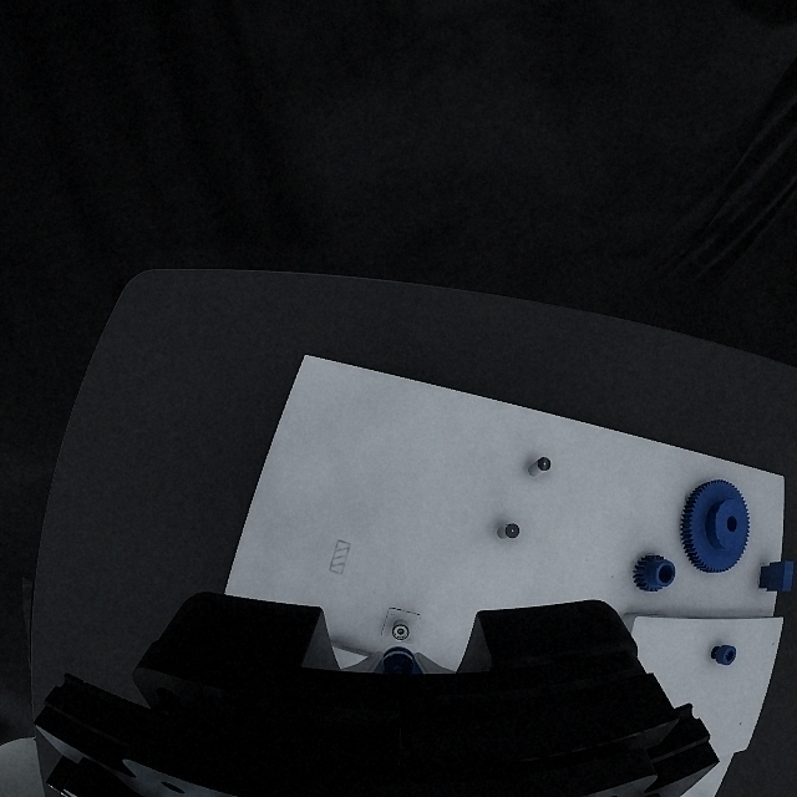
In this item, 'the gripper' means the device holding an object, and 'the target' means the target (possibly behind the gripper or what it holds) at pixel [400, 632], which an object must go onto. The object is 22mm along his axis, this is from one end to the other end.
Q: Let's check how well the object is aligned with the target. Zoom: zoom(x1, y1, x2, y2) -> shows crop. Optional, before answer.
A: zoom(330, 590, 460, 720)
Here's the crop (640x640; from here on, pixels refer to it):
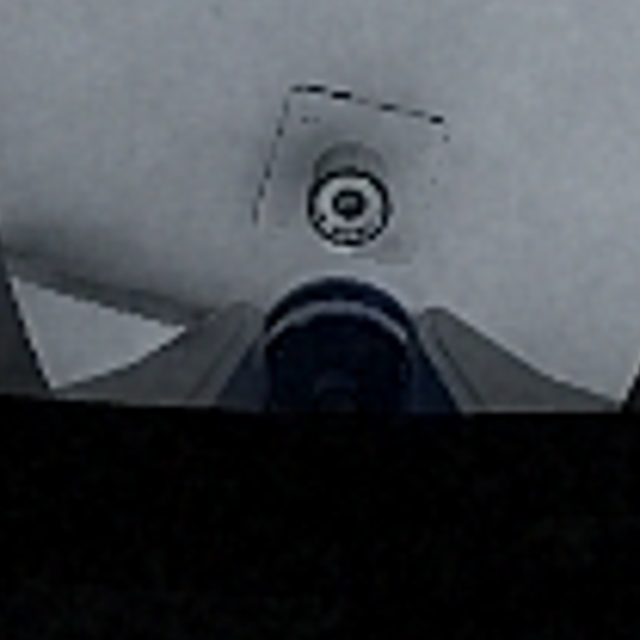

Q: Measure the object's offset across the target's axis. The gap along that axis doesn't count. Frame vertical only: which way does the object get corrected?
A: Toward the top

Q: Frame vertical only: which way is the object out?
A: Toward the bottom

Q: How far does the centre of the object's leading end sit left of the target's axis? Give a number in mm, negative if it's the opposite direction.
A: 0.6

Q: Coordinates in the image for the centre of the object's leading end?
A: (337, 353)

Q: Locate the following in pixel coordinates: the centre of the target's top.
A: (349, 208)

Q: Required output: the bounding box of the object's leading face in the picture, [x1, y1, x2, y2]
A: [253, 276, 422, 430]

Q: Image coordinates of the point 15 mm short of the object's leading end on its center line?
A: (336, 390)

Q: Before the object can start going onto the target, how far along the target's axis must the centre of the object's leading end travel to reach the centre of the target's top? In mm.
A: Can't tell exactly from nearly end-on: probably 28 to 50 mm. A look from the side would help.

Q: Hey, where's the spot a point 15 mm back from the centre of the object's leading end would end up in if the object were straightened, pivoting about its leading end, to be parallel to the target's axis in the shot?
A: (334, 406)

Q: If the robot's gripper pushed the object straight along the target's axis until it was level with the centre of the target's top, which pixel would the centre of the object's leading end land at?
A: (342, 263)

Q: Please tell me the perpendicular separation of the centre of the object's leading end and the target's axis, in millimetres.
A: 6.1
